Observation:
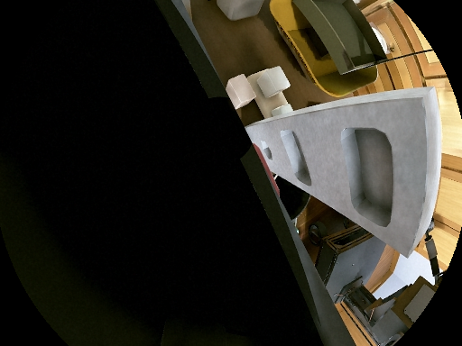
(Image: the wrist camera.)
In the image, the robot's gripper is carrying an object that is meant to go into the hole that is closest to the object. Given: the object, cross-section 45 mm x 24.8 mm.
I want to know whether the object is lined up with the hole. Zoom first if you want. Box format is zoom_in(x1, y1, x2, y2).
zoom_in(200, 90, 360, 250)
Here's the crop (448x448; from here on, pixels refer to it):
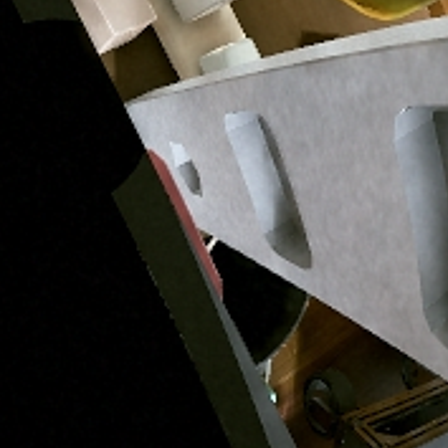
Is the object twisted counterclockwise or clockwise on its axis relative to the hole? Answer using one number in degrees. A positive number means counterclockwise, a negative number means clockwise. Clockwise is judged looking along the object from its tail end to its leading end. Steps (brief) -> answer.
Across its leading end, its midline runs from [152, 148] to [217, 286]
Matched to the hole, that would run from [154, 148] to [215, 284]
So it's rolled about 5° counterclockwise
So: 5
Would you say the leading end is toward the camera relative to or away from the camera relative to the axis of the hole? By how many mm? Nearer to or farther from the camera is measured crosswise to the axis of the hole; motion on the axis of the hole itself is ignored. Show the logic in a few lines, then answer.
Leading end at [187, 220], hole at [268, 190]
Gap along the axis ≈ 28.6 mm
Pushed straight in, it lands at [277, 173]
Its miss has a component of 15.5 px toward the camera
Scale that way ≈ 1.46 px/mm
Offset = 15.5 / 1.46 = 10.6 mm
So: 10.6 mm toward
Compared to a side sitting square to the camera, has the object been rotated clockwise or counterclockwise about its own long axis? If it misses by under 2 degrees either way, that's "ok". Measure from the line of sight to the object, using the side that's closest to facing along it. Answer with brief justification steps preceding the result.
Across its leading end, its midline runs from [152, 148] to [217, 286]
Square to the camera, that would run from [149, 151] to [223, 289]
So it's rolled about 14° clockwise
So: Clockwise
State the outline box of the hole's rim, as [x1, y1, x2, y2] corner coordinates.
[224, 111, 312, 269]
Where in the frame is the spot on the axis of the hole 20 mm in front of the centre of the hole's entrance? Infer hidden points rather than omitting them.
[211, 220]
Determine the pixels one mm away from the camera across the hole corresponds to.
1.4
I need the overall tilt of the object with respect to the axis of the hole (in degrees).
2
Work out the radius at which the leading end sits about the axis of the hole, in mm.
11.0
